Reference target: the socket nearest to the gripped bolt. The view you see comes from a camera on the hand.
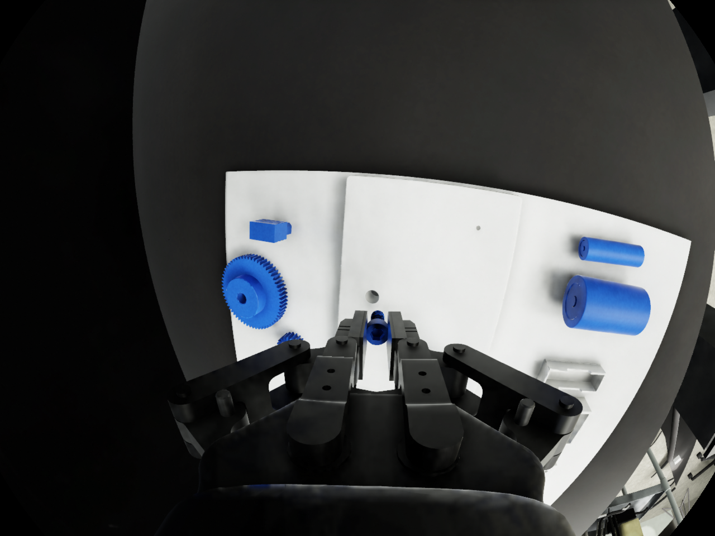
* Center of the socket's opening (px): (372, 296)
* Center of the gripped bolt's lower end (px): (377, 316)
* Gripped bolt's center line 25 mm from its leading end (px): (377, 332)
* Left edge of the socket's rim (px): (365, 296)
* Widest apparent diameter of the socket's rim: 14 px
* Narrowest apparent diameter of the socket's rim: 12 px
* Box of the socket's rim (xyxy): [365, 290, 378, 303]
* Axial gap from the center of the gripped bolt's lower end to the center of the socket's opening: 8.5 mm
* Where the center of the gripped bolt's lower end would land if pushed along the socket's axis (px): (380, 311)
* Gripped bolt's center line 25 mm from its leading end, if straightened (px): (366, 334)
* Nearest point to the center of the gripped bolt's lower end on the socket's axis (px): (368, 301)
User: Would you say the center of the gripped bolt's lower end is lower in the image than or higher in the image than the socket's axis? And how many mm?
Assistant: Lower, 9.2 mm
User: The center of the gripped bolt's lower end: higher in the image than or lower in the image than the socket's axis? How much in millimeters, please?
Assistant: Lower, 9.2 mm
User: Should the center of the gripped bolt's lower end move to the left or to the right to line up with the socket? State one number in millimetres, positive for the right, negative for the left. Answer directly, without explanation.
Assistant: -6.0
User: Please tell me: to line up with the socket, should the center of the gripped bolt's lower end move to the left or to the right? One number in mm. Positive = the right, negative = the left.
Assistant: -6.0
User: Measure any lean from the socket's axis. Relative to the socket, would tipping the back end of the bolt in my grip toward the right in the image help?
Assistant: No
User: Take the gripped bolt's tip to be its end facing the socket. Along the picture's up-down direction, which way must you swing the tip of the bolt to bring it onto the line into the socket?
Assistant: Upward
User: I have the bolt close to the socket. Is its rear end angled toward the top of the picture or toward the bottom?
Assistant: Top
